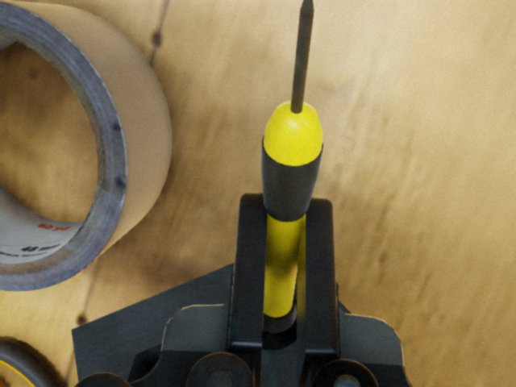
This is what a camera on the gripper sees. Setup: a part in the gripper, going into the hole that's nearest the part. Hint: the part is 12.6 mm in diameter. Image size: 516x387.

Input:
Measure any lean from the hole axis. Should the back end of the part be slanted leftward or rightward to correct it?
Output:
It should be slanted leftward.
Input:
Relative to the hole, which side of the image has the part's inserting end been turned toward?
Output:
Left
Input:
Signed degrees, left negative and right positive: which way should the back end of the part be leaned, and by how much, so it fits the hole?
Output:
-11°
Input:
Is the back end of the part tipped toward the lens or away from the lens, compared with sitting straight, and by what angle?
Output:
Toward the lens, 9°
